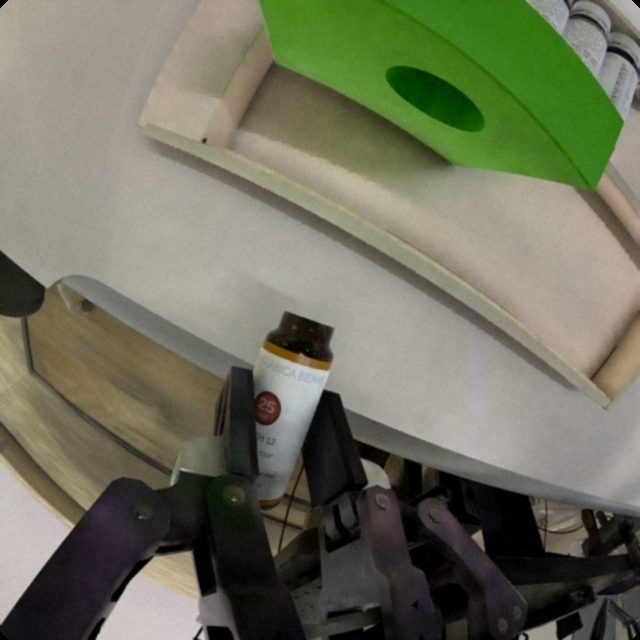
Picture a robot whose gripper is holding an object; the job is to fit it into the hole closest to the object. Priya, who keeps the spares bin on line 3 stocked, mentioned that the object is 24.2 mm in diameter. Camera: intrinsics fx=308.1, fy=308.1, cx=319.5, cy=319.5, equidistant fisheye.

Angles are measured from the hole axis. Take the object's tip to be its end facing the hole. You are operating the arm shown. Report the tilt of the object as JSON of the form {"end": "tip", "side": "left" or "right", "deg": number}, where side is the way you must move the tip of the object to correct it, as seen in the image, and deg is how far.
{"end": "tip", "side": "right", "deg": 11}
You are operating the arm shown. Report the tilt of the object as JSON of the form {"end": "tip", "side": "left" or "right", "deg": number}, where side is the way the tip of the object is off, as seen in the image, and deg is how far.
{"end": "tip", "side": "left", "deg": 11}
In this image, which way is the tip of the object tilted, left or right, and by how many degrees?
Left, 11 degrees
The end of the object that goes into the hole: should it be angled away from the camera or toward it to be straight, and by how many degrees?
Toward the camera, 25°
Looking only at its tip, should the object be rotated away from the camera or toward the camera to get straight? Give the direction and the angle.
Toward the camera, 25°
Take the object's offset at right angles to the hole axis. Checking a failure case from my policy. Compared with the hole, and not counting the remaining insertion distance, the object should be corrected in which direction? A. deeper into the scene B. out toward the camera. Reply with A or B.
B
